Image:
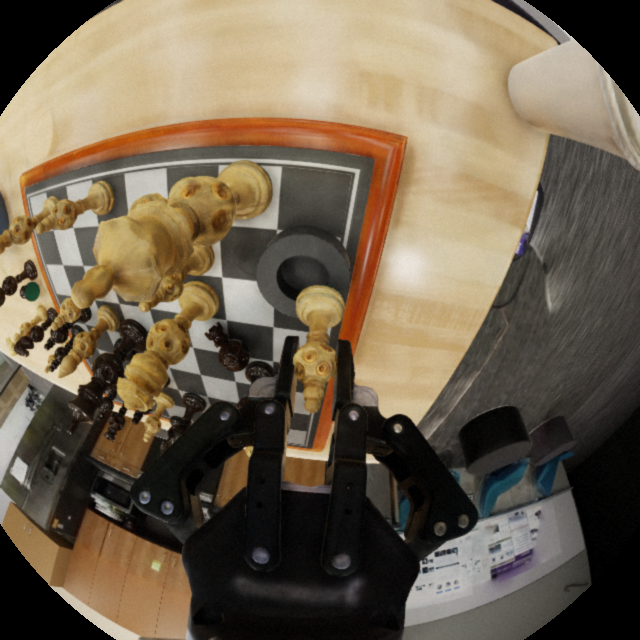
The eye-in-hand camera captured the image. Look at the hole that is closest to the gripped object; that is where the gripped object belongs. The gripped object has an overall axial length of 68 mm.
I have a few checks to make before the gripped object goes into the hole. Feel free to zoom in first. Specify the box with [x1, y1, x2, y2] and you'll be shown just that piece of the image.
[180, 170, 400, 390]
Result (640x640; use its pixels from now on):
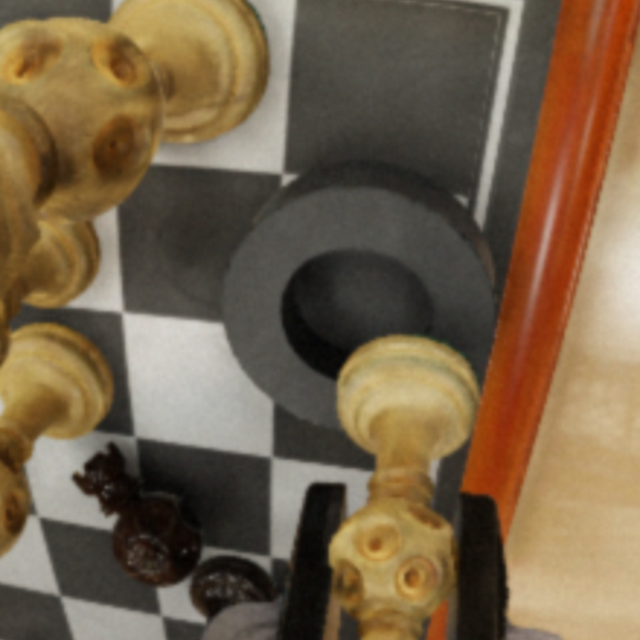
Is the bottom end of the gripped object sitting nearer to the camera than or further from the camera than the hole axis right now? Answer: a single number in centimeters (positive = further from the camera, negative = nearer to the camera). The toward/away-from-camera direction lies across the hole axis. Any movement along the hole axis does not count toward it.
0.8
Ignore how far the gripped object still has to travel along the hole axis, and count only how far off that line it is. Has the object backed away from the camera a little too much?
Yes
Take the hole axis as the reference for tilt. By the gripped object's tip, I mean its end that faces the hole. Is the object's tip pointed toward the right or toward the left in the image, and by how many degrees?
Toward the left, 2°
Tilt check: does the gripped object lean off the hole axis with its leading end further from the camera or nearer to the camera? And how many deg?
9° nearer
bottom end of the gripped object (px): [408, 388]
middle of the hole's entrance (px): [356, 320]
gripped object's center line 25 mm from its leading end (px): [400, 481]
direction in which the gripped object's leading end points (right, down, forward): [0.05, -0.72, 0.70]
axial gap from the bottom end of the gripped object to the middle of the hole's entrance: 1.0 cm
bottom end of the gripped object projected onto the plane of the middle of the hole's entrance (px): [410, 363]
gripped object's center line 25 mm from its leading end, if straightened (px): [399, 465]
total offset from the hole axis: 1.5 cm
